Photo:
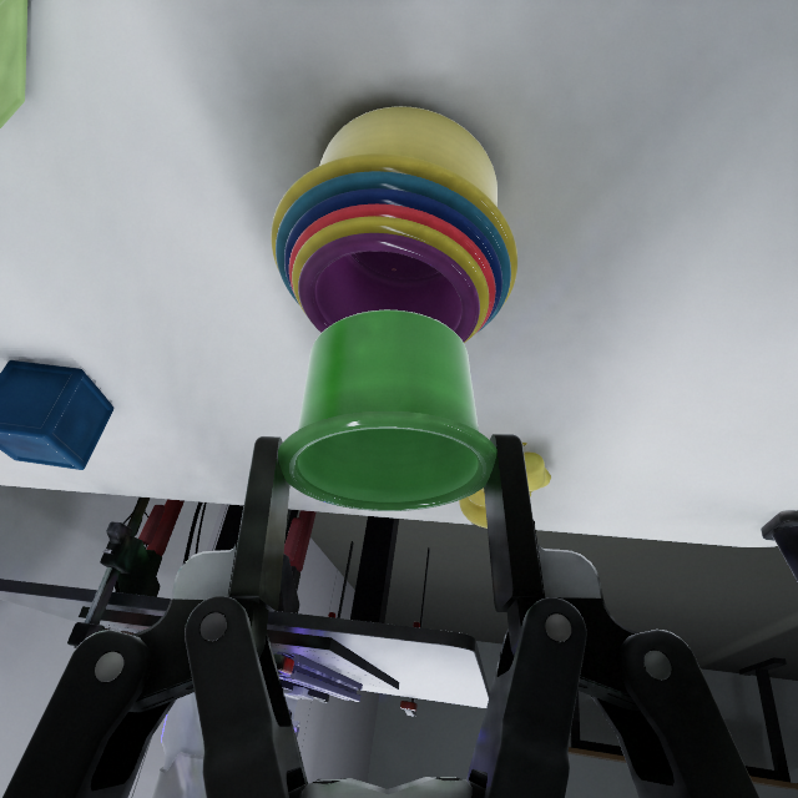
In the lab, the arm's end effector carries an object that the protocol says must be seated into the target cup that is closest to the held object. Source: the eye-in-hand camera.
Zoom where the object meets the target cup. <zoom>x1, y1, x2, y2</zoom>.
<zoom>100, 180, 570, 650</zoom>
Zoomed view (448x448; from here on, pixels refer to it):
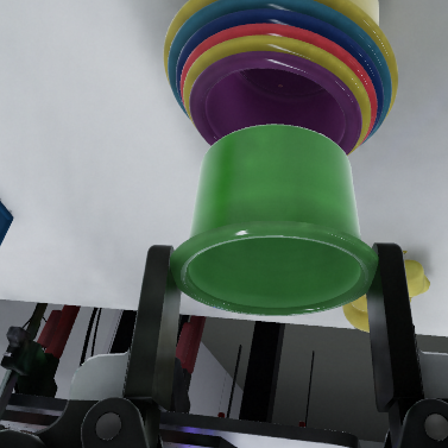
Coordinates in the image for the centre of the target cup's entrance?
(274, 125)
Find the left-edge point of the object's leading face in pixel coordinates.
(204, 162)
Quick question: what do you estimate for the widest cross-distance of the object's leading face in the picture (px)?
143 px
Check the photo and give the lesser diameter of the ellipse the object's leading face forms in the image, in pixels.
86 px
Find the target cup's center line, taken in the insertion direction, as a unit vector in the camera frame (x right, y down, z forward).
[0.14, -0.84, 0.53]
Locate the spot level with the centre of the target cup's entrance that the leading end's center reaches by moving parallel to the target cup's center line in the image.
(287, 108)
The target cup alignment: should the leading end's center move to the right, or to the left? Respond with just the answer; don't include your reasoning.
Left
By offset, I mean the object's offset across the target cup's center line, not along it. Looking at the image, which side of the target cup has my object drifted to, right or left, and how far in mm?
Right, 3.2 mm
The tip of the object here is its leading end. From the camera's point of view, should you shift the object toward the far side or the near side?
The far side
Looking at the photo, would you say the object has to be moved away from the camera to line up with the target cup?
Yes
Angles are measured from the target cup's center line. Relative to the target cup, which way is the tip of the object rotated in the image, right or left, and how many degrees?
Left, 8 degrees
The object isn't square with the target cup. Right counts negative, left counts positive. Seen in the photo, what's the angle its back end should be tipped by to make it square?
8°
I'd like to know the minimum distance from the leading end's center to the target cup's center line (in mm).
9.7 mm
